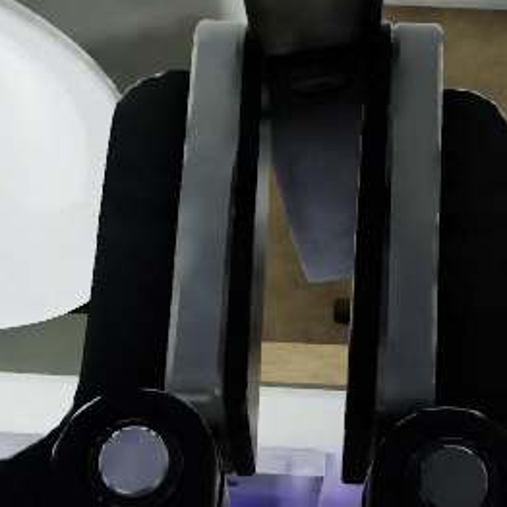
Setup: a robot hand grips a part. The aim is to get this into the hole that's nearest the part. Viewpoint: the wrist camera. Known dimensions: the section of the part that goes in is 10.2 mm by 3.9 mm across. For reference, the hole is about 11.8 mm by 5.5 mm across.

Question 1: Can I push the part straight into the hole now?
Not yet. Swing the part's rear end 11° away from the camera, pivoting on its leading end. Turn it 12° clockwise, as seen from its rear end. Shift the part 6.6 mm right and 0.8 mm towards the camera. Then push it straight in.
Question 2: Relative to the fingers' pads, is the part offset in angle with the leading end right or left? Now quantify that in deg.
1° right
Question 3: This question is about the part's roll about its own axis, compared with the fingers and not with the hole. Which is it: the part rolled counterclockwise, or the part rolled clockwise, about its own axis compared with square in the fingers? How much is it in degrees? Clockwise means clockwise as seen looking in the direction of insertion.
12° counterclockwise
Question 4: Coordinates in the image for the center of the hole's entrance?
(364, 313)
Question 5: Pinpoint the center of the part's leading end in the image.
(332, 271)
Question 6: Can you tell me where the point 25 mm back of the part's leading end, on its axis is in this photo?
(330, 242)
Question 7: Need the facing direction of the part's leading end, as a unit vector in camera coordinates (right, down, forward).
[0.02, 0.28, 0.96]
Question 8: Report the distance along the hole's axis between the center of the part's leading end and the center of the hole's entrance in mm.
18.2 mm
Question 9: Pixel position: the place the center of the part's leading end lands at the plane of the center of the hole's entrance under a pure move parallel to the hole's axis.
(330, 305)
